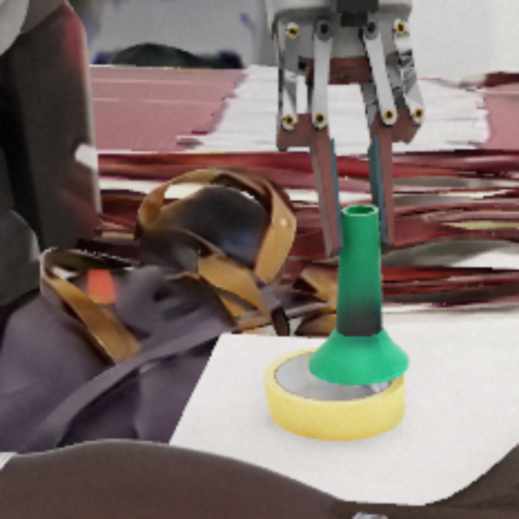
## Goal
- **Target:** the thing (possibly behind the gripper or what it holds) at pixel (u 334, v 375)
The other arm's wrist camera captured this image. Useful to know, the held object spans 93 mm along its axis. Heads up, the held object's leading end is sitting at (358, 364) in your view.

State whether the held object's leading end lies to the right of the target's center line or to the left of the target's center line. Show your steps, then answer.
Bottom at (358, 364), target at (334, 375)
Gap along the axis ≈ 4.4 mm
Pushed straight in, it lands at (358, 370)
Its miss has a component of 24.2 px to the right
Scale that way ≈ 1.45 px/mm
Offset = 24.2 / 1.45 = 16.7 mm
Final answer: Right
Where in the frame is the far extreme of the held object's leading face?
(358, 344)
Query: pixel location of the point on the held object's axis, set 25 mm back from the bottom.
(358, 325)
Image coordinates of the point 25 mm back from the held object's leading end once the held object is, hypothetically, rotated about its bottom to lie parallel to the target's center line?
(360, 326)
